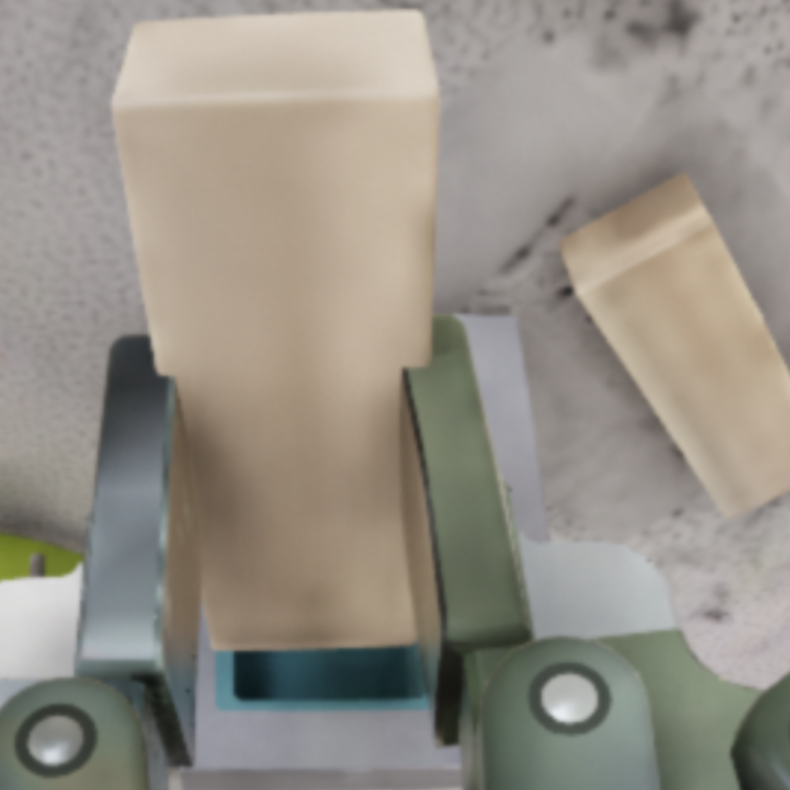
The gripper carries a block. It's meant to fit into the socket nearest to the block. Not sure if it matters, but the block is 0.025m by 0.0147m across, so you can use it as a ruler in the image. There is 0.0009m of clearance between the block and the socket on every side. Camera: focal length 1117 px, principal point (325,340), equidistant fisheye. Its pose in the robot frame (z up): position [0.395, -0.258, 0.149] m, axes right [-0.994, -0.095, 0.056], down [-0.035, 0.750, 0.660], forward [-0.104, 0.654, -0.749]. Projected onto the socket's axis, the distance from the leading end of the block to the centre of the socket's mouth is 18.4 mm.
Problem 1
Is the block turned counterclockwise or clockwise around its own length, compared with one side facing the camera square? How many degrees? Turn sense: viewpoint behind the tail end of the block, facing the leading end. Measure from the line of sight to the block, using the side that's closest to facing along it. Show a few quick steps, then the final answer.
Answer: Across its leading end, its midline runs from (214,604) to (412,599)
Square to the camera, that would run from (214,609) to (412,595)
So it's rolled about 3° clockwise
Answer: clockwise, 3 degrees
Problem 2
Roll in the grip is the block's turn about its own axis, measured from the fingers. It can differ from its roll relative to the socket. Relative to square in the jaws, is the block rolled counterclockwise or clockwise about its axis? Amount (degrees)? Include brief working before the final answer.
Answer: Across its leading end, its midline runs from (214,604) to (412,599)
Square in the fingers, that would run from (214,608) to (412,595)
So it's rolled about 2° clockwise
Answer: clockwise, 2 degrees
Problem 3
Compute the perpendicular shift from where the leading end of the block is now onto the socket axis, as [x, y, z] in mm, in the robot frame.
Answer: [-4.0, -0.1, -0.4]
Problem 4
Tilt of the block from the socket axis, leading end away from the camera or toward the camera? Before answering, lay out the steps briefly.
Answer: Leading end at (313,602)
50 mm back along its center line: (291,294)
If it were straight, that would be at (369,401)
The difference has a component of 91.9 px away from the camera
At about 9.29 px/mm, that's 91.9 / 9.29 = 9.9 mm
Its tail end leans asin(9.9 / 50) = 11° that way, so its leading end points toward the camera
Answer: toward
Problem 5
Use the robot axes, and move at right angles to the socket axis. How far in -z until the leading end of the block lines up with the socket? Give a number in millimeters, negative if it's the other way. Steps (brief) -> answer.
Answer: Move right ≈ 3.7 mm, along [-0.95, 0.08, 0.30]
Move away from the camera ≈ 1.7 mm, along [-0.31, -0.25, -0.92]
z: 3.7 × 0.3 + 1.7 × -0.92 = -0.5 mm
Answer: +0.5
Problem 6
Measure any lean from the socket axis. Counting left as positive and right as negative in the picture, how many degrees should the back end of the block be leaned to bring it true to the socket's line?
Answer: -11°
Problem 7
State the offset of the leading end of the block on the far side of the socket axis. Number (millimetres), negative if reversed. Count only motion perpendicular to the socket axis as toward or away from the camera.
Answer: -1.7
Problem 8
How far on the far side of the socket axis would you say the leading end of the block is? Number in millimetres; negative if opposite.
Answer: -1.7
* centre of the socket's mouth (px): (328,644)
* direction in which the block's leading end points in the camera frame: [0.03, 0.74, 0.67]
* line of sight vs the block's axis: 35 degrees
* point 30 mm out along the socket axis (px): (356,565)
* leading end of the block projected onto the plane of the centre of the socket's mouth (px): (300,647)
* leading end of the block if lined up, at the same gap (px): (344,599)
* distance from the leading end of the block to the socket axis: 4.0 mm
